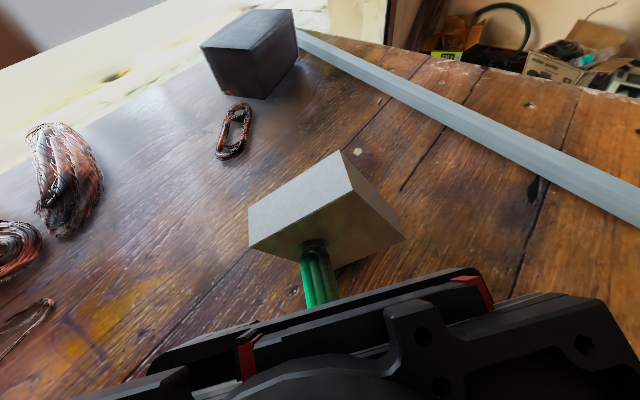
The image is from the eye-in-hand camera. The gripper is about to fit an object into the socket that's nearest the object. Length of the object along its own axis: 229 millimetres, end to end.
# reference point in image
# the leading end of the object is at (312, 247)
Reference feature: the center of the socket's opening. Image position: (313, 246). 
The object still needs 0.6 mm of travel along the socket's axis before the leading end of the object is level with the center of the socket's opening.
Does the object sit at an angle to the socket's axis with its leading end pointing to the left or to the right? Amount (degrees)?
left, 1°
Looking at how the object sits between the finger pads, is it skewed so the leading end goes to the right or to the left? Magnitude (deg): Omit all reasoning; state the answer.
right, 1°
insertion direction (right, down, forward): [-0.19, -0.80, 0.57]
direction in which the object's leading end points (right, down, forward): [-0.21, -0.79, 0.58]
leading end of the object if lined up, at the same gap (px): (313, 247)
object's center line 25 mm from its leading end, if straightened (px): (319, 287)
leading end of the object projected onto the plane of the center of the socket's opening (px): (312, 246)
